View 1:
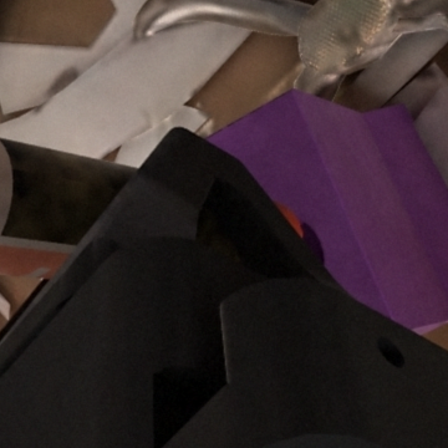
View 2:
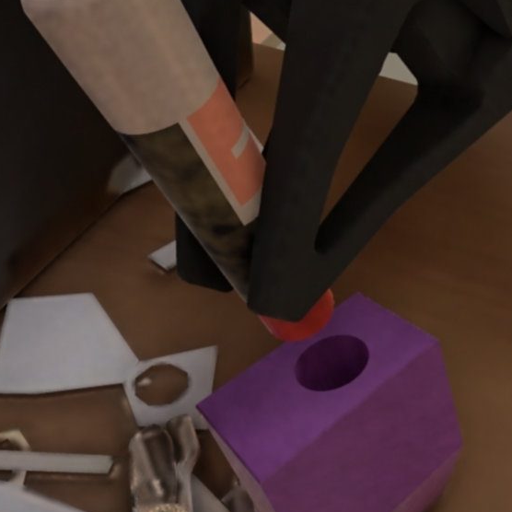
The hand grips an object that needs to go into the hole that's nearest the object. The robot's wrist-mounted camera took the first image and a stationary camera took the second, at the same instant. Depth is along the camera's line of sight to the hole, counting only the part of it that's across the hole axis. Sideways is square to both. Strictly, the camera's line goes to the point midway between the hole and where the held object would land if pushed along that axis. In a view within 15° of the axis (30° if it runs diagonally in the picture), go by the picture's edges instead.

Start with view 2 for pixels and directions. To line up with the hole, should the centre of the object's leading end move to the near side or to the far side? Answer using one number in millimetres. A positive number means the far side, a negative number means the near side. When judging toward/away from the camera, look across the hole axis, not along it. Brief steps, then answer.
View 2: leading end at (301, 312), hole at (331, 361)
View 1: leading end at (269, 247), hole at (279, 262)
Let g be the gap along the axis, d the offset away from view 2's camera, and s the offset to the right in view 2
s ≈ -2.4 mm
In view 2 it looks 13.4 mm out along the axis: 0.75 g + 0.66 d + 0.01 s = 13.4
In view 1 it looks 1.8 mm out along the axis: 0.42 g - 0.91 d - 0.04 s = 1.8
Solving: g = 13.9 mm, d = 4.5 mm
So: -4.5

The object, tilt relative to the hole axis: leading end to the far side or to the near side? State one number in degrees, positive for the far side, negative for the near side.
14
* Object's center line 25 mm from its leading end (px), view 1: (170, 232)
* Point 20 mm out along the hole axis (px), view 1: (232, 263)
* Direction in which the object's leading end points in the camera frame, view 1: [0.61, 0.24, 0.76]
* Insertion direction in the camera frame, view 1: [0.39, 0.17, 0.91]
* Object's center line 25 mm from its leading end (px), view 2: (258, 245)
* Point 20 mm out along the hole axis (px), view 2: (307, 298)
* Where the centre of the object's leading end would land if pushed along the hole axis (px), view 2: (318, 354)
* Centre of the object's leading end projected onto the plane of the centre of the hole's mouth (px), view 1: (300, 248)
